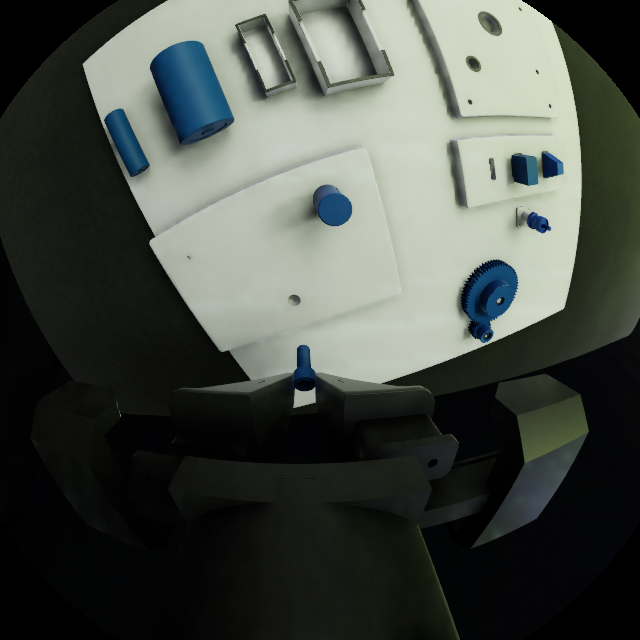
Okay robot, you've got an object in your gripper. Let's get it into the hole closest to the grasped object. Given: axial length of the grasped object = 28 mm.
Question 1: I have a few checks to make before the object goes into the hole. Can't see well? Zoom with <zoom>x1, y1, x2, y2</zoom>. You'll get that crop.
<zoom>240, 280, 380, 420</zoom>
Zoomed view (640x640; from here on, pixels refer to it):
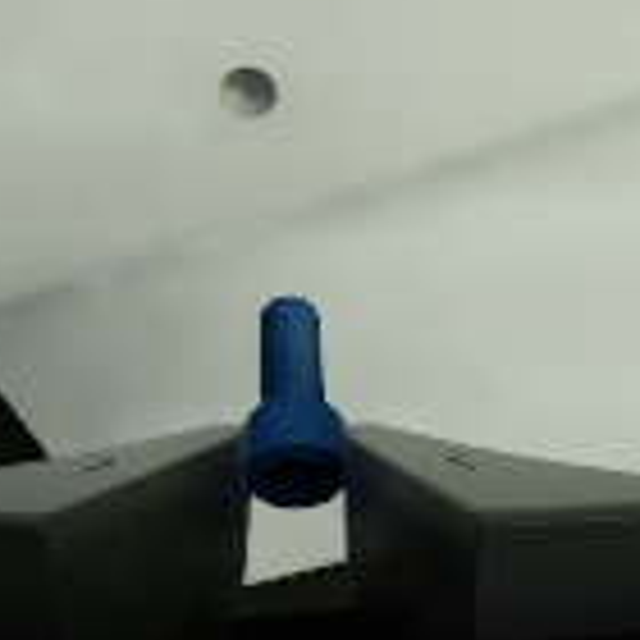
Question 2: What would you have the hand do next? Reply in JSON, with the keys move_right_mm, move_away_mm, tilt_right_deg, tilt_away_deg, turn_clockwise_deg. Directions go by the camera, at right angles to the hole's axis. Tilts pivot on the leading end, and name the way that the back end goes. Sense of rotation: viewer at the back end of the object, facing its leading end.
{"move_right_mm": -5.4, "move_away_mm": -14.6, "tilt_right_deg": 0, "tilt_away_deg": -1, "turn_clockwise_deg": 0}
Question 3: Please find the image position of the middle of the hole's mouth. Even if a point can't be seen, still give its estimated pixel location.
(246, 94)
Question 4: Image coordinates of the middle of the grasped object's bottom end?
(289, 318)
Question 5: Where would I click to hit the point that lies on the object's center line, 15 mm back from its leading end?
(292, 397)
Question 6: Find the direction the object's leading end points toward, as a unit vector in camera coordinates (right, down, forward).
[-0.07, -0.59, 0.81]
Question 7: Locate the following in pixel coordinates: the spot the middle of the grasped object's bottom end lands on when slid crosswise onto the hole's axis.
(246, 234)
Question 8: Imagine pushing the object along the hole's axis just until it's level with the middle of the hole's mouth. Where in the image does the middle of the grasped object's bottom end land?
(283, 172)
